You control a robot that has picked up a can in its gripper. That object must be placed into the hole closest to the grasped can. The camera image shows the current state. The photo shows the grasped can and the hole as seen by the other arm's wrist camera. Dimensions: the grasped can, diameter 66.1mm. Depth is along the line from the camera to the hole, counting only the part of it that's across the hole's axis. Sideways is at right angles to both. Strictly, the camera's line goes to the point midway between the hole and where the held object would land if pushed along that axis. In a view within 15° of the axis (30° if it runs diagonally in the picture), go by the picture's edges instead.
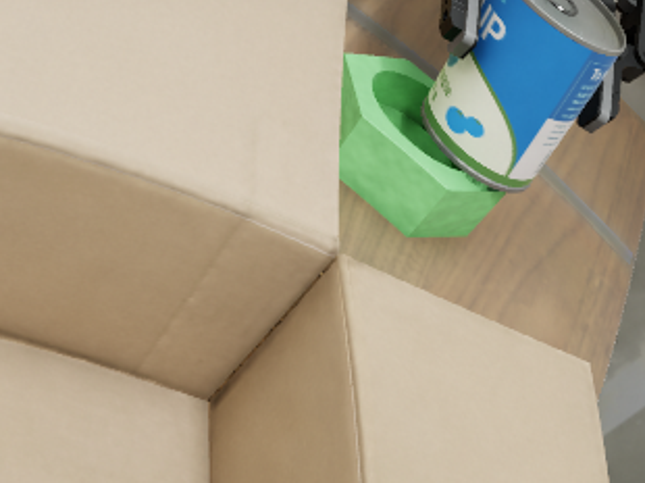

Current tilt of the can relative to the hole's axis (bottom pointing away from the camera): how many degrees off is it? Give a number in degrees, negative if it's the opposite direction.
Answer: 4
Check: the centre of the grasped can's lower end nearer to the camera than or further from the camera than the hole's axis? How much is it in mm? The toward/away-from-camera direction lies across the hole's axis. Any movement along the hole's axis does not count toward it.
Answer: Can't tell exactly from this view: probably between 2 mm further and 13 mm further. A closer look or another angle would help.
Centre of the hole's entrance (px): [428, 119]
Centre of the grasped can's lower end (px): [477, 142]
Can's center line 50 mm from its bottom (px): [519, 75]
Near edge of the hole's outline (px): [409, 141]
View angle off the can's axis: 60°
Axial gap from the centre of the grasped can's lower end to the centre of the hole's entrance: 5 mm
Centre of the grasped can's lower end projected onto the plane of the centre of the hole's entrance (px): [472, 148]
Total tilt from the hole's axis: 7°
